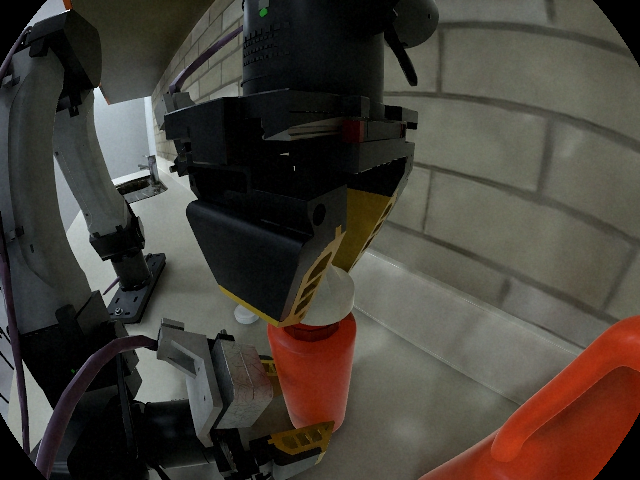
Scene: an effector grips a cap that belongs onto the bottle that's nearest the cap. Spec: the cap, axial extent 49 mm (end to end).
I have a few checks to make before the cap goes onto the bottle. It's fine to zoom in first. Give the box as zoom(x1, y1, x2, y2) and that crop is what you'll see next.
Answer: zoom(260, 230, 380, 350)
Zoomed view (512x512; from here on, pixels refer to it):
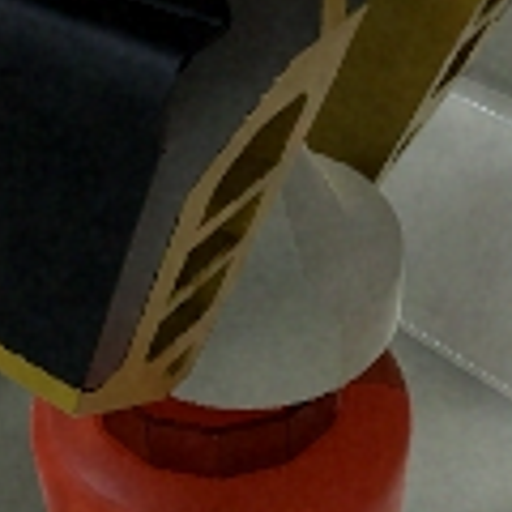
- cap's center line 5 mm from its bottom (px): [247, 273]
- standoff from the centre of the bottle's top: 3.3 mm

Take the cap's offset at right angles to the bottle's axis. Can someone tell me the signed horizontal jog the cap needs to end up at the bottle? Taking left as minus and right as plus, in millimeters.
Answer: -4.4 mm

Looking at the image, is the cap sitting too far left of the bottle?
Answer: No
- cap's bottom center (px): [248, 301]
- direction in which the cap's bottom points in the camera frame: [0.02, 0.87, 0.48]

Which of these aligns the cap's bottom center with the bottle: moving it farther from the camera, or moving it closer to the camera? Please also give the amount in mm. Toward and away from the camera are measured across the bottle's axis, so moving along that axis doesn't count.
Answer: 3.2 mm closer

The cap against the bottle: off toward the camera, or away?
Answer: away

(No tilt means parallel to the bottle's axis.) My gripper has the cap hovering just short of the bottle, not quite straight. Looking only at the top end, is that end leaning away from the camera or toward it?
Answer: Toward the camera.

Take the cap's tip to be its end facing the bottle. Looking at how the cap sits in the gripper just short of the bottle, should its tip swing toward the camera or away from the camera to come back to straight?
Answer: Its tip should swing 2° toward the camera.
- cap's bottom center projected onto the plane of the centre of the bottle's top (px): [248, 320]
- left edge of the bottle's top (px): [86, 338]
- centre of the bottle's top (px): [216, 336]

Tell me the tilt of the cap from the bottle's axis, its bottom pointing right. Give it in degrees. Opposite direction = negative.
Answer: 1
